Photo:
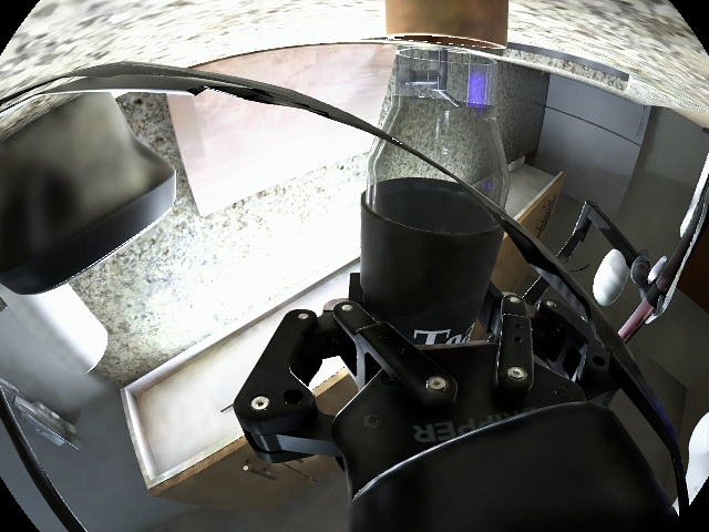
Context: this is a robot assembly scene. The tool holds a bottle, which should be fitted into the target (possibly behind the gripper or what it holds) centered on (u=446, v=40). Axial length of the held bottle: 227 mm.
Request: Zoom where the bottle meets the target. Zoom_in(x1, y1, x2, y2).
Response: zoom_in(190, 0, 590, 400)
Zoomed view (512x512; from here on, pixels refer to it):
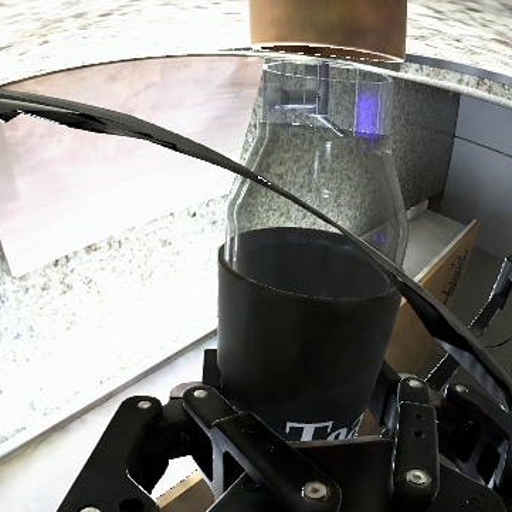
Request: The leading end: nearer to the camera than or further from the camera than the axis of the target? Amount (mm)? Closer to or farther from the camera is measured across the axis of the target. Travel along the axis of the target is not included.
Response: Can't tell exactly from this view: somewhere between 19.0 mm nearer and 11.0 mm further. I'd look again from closer, or from another side.
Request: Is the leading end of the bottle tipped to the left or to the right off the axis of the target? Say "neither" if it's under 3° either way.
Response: neither
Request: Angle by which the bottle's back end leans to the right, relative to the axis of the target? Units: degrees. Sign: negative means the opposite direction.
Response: 0
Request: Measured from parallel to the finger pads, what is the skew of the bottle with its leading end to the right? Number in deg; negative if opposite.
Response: 1
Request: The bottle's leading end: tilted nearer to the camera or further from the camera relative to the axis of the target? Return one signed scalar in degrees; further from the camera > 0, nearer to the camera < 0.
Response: 7
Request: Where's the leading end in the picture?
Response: [327, 72]
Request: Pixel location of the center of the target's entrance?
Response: [327, 51]
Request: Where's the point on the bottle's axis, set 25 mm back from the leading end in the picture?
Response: [323, 147]
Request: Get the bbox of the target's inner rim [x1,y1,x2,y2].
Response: [258, 45, 397, 61]
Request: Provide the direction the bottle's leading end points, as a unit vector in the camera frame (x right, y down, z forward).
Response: [-0.01, -0.82, -0.58]
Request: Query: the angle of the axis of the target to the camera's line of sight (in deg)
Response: 86°
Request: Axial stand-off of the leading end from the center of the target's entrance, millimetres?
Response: 6.9 mm
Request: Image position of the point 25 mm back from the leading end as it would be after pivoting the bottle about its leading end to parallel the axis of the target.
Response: [324, 146]
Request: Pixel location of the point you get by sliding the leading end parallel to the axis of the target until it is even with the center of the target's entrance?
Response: [327, 51]
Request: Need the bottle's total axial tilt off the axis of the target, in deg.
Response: 7°
